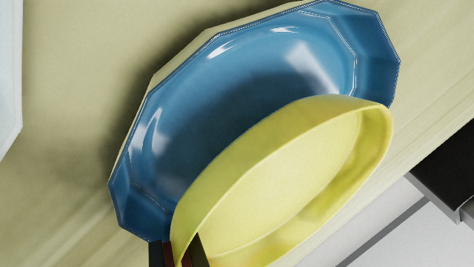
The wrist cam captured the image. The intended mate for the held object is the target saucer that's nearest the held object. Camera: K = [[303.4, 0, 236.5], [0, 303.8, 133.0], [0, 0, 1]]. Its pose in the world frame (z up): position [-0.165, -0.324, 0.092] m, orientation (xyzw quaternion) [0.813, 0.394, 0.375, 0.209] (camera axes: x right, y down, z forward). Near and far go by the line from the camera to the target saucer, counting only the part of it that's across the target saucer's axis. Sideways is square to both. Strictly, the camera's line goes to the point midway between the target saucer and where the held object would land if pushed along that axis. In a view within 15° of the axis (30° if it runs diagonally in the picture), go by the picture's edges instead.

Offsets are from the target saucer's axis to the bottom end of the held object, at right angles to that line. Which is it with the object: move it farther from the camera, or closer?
Move it closer to the camera, 5.8 mm.
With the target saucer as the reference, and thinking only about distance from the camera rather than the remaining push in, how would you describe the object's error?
Further from the camera than the target
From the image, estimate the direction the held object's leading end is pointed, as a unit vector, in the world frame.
[-0.08, -0.06, -0.99]
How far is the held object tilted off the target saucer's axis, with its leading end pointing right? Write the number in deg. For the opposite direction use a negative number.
-4
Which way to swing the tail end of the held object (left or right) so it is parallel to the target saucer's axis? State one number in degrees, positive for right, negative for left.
-4
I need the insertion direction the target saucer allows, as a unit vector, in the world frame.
[0.00, 0.00, -1.00]
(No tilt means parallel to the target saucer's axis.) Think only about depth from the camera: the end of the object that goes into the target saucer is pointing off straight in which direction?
Toward the camera
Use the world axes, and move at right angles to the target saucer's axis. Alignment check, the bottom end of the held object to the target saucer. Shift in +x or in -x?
-x
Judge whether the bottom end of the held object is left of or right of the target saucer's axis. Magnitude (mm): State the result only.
7.6 mm left
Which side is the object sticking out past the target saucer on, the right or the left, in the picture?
left
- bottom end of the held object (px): (272, 183)
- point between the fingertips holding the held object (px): (178, 260)
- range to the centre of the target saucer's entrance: 13.9 cm
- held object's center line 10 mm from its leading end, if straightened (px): (284, 201)
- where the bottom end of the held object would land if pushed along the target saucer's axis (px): (265, 173)
